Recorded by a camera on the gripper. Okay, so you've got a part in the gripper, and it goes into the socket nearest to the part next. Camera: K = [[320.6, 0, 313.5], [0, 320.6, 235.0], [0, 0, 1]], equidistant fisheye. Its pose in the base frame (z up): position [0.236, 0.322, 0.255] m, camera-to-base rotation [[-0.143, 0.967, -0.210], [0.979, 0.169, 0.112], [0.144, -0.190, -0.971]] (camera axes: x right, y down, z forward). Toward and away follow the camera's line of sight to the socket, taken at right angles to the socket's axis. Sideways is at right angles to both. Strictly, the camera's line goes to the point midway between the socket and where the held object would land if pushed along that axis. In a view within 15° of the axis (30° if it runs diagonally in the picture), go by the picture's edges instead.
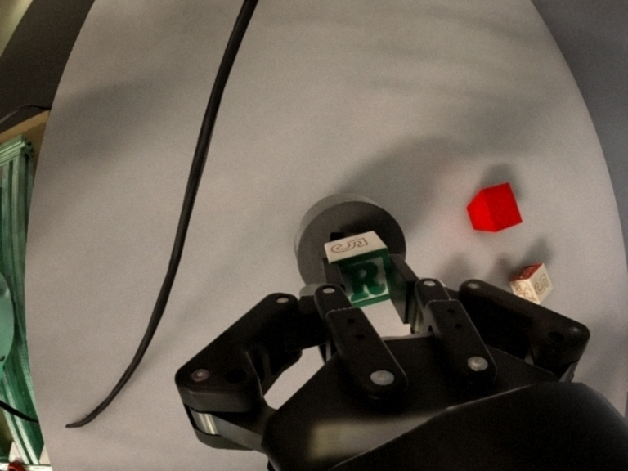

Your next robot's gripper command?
Turn the part 18 degrees clockwise, as seen from its rear end. Shift the part 3 mm further from the camera. Then slide it straight in.
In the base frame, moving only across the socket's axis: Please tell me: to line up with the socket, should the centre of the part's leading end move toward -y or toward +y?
+y
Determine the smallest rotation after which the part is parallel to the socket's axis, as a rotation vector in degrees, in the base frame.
[-1, 0, 1]
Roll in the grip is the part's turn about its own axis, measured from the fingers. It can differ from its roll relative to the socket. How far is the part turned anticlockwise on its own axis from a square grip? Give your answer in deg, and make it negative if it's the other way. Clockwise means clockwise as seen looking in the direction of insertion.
+13
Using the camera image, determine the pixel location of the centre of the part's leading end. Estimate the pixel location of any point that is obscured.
(354, 260)
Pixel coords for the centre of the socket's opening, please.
(353, 256)
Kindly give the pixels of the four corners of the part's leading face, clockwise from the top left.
(323, 243), (373, 230), (383, 275), (335, 288)
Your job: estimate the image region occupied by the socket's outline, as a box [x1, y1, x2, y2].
[326, 232, 380, 279]
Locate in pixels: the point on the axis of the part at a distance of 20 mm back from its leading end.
(360, 273)
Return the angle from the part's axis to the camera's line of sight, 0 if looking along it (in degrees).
23
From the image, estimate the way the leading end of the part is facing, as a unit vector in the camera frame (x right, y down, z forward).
[-0.04, -0.28, 0.96]
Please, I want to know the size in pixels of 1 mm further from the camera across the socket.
1.4
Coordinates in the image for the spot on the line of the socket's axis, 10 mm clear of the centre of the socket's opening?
(356, 262)
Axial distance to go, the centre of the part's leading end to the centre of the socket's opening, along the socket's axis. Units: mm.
13 mm
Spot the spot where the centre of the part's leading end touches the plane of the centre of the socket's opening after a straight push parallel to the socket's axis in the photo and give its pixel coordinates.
(350, 252)
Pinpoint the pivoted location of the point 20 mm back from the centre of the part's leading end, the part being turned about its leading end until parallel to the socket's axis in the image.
(361, 272)
